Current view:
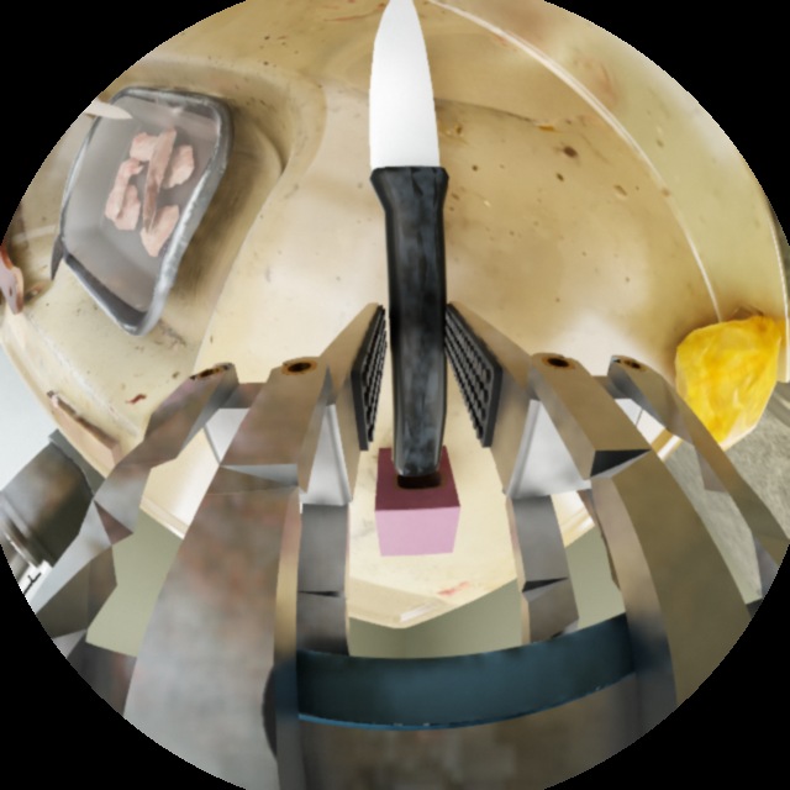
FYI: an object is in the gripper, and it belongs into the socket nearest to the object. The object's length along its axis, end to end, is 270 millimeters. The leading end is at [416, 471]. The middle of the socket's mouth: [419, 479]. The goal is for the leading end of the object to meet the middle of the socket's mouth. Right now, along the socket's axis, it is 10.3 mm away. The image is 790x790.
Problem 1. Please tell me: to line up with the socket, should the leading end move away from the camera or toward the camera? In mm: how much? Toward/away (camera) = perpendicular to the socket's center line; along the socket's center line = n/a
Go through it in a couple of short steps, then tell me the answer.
Leading end at [416, 471], socket at [419, 479]
Gap along the axis ≈ 10.3 mm
Pushed straight in, it lands at [416, 484]
Its miss has a component of 5.0 px toward the camera
Scale that way ≈ 1.18 px/mm
Offset = 5.0 / 1.18 = 4.2 mm
So: 4.2 mm away
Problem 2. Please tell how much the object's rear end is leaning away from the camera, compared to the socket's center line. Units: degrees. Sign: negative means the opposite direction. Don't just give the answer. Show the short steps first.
Leading end at [416, 471]
50 mm back along its center line: [416, 391]
If it were straight, that would be at [415, 389]
The difference has a component of 1.3 px toward the camera
At about 0.95 px/mm, that's 1.3 / 0.95 = 1.4 mm
Its rear end leans asin(1.4 / 50) = 2° that way, so its leading end points away from the camera
So: -2
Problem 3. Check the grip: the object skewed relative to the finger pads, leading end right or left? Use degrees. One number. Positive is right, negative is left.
0
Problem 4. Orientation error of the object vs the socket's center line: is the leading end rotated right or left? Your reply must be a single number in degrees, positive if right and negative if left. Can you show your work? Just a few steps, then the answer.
Leading end at [416, 471]
50 mm back along its center line: [416, 391]
If it were straight, that would be at [415, 389]
The difference has a component of 0.6 px right
At about 2.17 px/mm, that's 0.6 / 2.17 = 0.3 mm
Its rear end leans asin(0.3 / 50) = 0° that way
So: 0
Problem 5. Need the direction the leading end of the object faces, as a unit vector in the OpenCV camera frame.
[0.04, 0.88, 0.47]
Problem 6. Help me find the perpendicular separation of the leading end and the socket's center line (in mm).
4.8
